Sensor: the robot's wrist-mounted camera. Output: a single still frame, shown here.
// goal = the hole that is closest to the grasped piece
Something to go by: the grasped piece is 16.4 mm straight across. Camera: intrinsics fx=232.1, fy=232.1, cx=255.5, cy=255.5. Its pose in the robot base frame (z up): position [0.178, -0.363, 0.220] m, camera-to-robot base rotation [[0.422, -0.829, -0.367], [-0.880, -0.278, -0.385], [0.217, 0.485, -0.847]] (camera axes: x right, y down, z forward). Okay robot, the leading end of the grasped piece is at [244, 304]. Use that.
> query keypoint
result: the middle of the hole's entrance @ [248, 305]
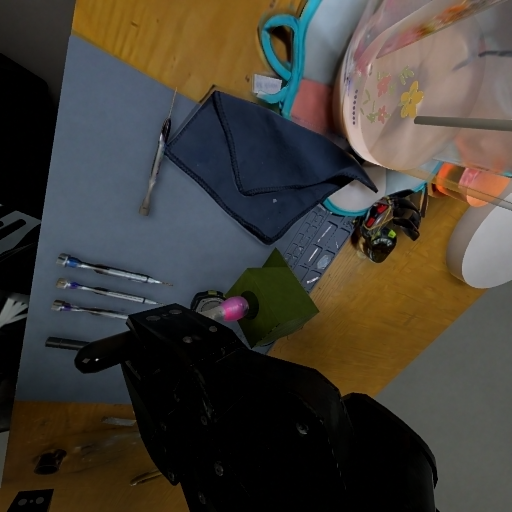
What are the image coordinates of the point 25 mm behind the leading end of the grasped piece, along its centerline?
[221, 312]
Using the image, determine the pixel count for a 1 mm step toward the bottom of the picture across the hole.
1.3
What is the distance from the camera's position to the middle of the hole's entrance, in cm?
18.2 cm
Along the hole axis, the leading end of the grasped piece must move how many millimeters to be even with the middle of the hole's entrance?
3 mm
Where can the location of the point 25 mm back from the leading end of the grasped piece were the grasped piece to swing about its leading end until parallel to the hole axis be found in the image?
[218, 309]
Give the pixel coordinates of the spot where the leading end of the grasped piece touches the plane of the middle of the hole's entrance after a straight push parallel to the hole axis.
[247, 304]
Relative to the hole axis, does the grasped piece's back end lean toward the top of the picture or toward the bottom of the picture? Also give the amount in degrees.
6° down
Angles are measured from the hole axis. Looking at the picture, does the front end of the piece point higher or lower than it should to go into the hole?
higher
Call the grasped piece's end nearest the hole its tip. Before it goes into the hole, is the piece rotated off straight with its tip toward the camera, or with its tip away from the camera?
It's rotated with its tip away from the camera.
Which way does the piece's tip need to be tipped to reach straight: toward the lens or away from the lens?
Toward the lens, by 7°.
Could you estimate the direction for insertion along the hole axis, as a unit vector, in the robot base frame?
[0.00, -0.89, -0.45]
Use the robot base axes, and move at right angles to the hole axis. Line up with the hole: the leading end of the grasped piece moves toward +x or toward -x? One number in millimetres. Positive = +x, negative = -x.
0
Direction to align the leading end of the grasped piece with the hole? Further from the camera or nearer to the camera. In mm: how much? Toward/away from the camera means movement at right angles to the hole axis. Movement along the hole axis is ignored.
1 mm nearer
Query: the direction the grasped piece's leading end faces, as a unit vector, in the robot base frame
[-0.02, -0.81, -0.58]
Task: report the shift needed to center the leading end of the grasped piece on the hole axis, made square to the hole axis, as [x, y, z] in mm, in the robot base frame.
[0.0, -0.4, 0.7]
